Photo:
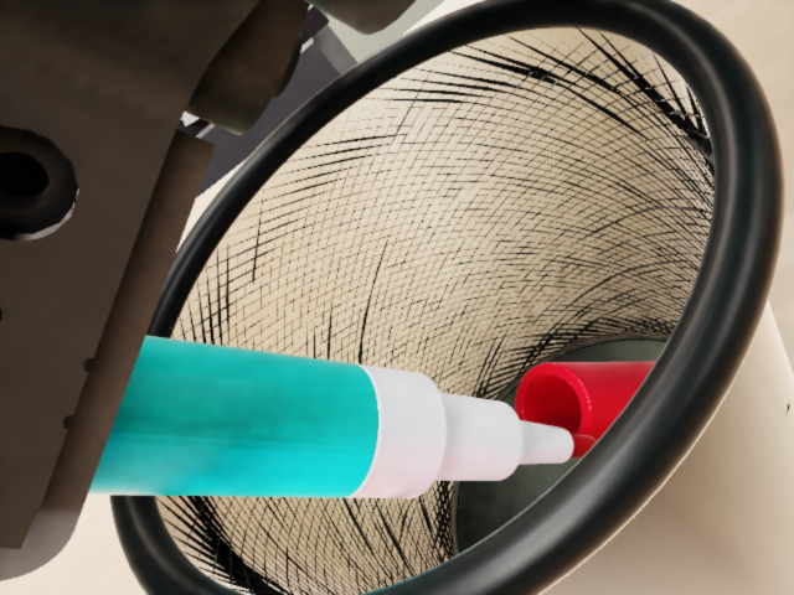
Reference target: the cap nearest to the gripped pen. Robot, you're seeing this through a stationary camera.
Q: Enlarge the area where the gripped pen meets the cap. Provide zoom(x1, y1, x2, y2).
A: zoom(374, 160, 794, 580)
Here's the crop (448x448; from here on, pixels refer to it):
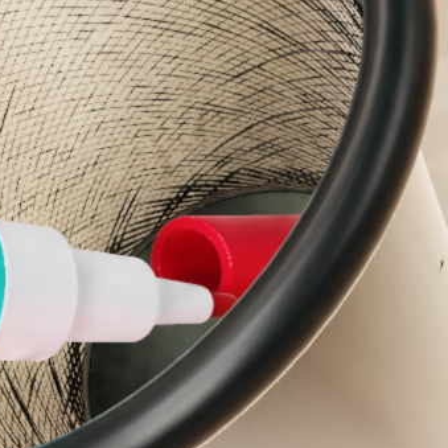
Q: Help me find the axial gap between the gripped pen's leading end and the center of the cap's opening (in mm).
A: 4
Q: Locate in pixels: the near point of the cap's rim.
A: (219, 260)
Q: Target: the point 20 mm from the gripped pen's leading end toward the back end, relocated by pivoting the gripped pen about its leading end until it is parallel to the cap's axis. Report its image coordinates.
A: (142, 325)
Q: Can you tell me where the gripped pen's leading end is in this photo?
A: (234, 306)
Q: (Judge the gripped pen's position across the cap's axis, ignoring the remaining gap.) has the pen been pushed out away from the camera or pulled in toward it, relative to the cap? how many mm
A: pulled in toward the camera, 10 mm
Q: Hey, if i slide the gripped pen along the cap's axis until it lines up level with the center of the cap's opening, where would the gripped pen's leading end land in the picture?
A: (251, 303)
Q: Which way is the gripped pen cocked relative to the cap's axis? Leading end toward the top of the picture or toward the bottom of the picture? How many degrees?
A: 10° down
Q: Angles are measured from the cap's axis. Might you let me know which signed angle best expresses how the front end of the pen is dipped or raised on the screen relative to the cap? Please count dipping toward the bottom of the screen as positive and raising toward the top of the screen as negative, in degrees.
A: +10°
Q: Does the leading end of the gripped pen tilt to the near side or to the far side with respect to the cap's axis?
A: near side
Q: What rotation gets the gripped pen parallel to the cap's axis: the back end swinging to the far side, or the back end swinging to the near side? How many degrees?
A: 4° to the near side
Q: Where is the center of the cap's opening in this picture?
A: (188, 266)
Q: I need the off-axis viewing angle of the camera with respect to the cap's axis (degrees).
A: 39
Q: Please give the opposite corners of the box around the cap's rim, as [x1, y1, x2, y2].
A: [159, 229, 220, 304]
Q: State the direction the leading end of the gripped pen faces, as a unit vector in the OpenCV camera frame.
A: [0.84, 0.17, 0.51]
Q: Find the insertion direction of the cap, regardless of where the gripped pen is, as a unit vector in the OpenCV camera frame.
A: [0.79, 0.03, 0.62]
